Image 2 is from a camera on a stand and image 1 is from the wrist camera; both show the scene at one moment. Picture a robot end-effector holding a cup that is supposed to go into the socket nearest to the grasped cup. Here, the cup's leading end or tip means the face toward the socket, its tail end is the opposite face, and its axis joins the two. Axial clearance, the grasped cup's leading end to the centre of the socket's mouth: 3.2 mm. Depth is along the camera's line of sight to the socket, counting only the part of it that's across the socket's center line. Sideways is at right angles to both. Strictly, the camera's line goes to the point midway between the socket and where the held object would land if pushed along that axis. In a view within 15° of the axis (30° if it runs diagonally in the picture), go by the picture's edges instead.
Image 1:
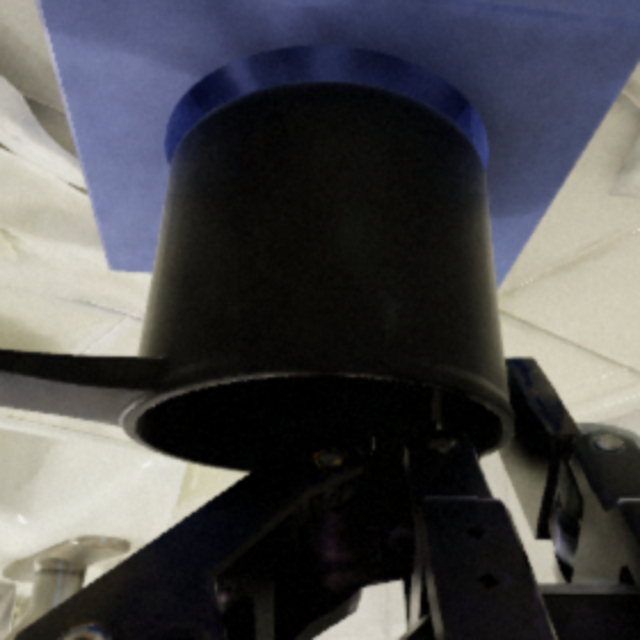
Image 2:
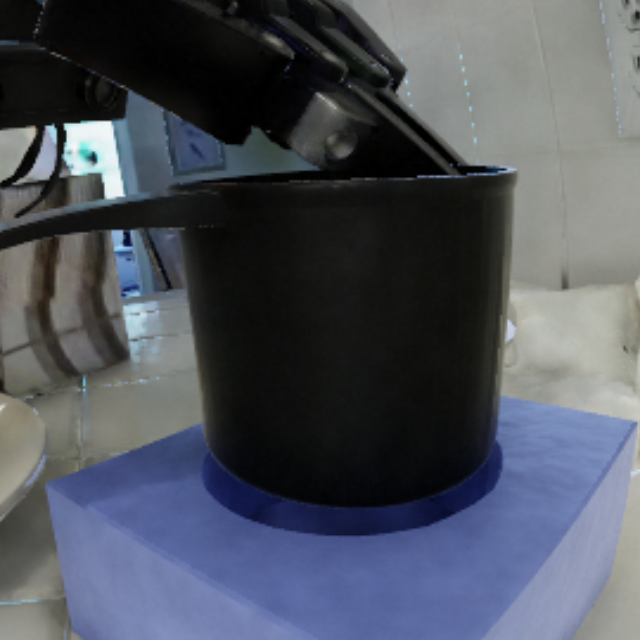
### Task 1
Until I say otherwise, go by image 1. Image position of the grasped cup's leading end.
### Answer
(328, 176)
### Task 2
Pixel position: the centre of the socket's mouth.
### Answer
(328, 167)
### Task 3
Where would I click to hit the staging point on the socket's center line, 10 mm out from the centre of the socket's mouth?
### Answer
(327, 202)
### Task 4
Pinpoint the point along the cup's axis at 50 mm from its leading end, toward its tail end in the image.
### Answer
(327, 381)
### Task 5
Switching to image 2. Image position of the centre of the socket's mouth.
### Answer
(353, 455)
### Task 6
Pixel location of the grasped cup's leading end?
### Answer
(350, 442)
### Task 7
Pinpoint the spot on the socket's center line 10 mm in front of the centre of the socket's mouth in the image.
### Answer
(353, 416)
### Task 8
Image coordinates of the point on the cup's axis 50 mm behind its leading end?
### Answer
(348, 227)
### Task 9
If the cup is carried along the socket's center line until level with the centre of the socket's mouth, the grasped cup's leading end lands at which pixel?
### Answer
(351, 454)
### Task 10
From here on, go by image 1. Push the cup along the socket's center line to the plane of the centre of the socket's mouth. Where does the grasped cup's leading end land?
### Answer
(328, 165)
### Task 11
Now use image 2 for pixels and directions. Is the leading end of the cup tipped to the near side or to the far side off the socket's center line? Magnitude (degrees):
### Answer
far side, 1°
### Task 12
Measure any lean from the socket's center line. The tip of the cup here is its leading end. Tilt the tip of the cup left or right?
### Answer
Right
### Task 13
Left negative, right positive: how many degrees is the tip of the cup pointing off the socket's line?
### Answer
-3°
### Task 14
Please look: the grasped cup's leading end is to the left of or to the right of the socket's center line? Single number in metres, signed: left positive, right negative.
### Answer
0.0007
